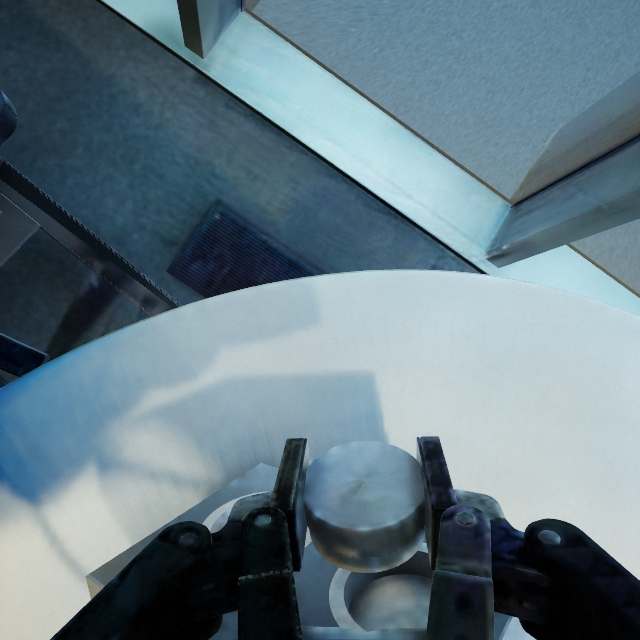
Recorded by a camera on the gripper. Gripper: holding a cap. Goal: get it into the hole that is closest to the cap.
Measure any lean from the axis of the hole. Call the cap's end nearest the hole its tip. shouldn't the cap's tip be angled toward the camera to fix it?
yes
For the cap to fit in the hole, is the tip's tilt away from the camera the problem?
Yes
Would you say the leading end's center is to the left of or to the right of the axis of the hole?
left
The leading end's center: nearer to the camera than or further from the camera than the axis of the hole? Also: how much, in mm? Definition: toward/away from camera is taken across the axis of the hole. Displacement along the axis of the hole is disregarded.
2 mm further
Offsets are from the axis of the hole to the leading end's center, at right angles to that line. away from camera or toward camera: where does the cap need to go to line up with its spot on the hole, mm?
toward camera, 2 mm
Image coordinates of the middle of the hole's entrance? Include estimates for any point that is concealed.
(405, 591)
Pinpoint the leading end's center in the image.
(367, 522)
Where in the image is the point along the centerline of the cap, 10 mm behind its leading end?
(364, 498)
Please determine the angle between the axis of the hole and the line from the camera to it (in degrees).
48
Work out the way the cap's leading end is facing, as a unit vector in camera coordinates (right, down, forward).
[0.11, 0.90, 0.41]
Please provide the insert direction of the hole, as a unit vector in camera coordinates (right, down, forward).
[0.10, 0.97, 0.23]
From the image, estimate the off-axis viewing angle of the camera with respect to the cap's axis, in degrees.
44
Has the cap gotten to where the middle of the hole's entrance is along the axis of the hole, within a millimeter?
no
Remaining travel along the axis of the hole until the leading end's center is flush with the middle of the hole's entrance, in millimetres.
25 mm
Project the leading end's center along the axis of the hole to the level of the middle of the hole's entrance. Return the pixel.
(372, 586)
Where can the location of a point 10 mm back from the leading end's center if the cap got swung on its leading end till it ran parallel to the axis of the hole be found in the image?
(364, 494)
